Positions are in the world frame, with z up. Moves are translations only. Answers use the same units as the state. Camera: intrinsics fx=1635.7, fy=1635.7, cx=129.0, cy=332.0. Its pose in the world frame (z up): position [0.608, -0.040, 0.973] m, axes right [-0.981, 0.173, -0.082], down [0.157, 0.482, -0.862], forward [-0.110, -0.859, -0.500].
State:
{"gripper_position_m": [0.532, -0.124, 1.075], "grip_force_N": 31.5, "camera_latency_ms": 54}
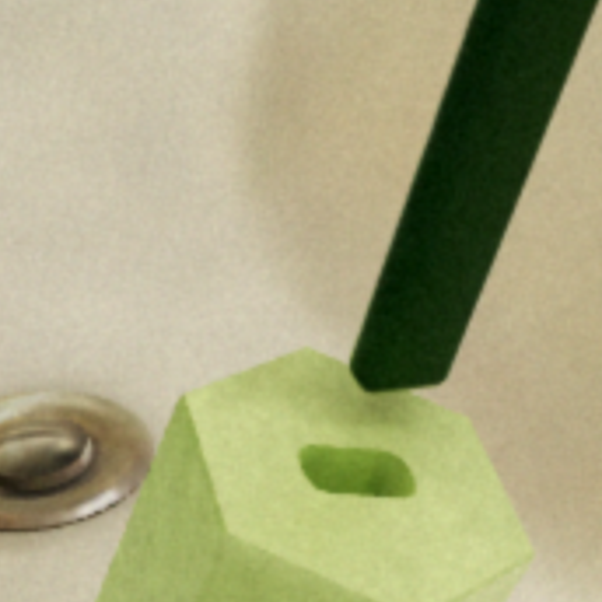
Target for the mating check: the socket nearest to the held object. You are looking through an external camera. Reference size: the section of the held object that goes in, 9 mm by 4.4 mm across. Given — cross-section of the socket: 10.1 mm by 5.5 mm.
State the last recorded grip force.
31.5 N

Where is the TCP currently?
[0.532, -0.124, 1.075]

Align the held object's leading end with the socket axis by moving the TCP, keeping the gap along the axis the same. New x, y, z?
[0.536, -0.116, 1.075]
